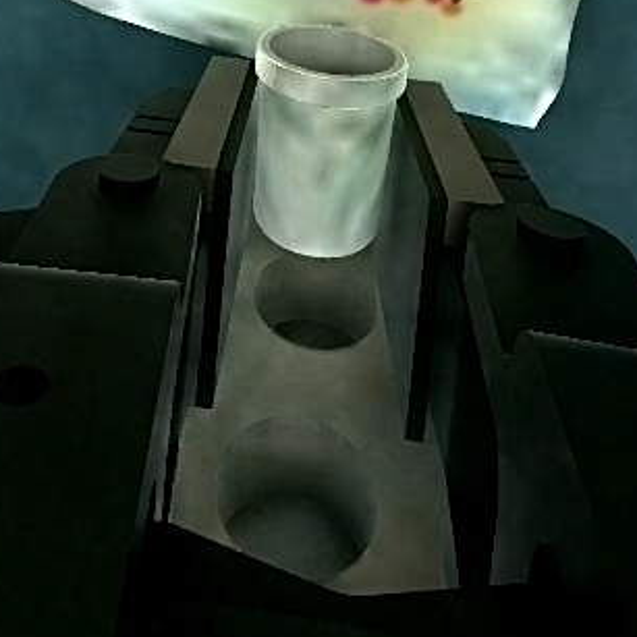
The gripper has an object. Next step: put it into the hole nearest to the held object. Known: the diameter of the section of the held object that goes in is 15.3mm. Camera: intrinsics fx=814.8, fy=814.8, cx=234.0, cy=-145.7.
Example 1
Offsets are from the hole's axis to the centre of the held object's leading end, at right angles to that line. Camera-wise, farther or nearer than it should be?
Farther
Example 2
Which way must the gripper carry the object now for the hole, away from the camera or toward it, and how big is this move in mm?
Toward the camera, 8.9 mm.
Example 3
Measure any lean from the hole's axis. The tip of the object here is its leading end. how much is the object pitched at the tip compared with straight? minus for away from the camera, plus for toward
+7°
